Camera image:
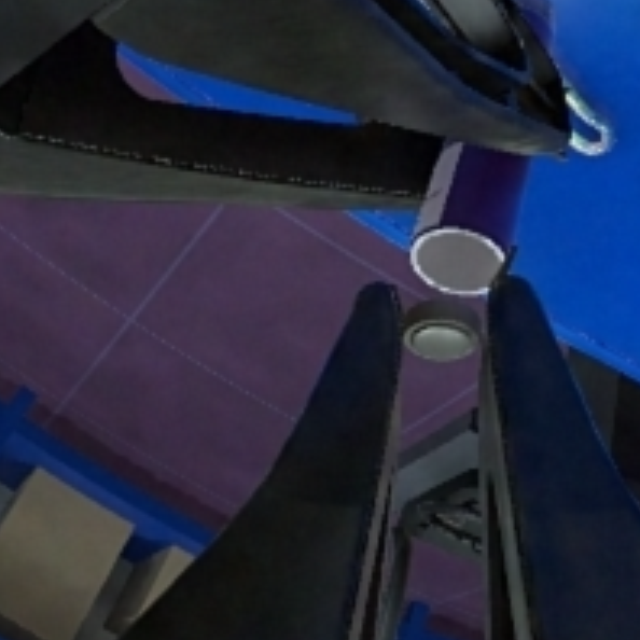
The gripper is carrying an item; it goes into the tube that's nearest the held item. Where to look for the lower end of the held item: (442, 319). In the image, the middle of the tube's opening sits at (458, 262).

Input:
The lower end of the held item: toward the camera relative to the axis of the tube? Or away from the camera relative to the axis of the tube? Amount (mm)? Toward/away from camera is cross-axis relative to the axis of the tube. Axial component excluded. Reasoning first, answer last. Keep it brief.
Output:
Leading end at (442, 319), tube at (458, 262)
Gap along the axis ≈ 11.5 mm
Pushed straight in, it lands at (462, 250)
Its miss has a component of 12.2 px toward the camera
Scale that way ≈ 5.31 px/mm
Offset = 12.2 / 5.31 = 2.3 mm
=> toward, 2.3 mm
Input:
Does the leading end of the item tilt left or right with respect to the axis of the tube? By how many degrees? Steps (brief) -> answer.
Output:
Leading end at (442, 319)
10 mm back along its center line: (439, 391)
If it were straight, that would be at (421, 387)
The difference has a component of 18.2 px right
At about 9.46 px/mm, that's 18.2 / 9.46 = 1.9 mm
Its back end leans asin(1.9 / 10) = 11° that way, so its leading end points left
=> left, 11°
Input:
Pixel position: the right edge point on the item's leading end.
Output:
(480, 324)
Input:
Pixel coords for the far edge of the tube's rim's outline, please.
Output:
(451, 288)
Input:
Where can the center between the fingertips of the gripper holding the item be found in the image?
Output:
(444, 312)
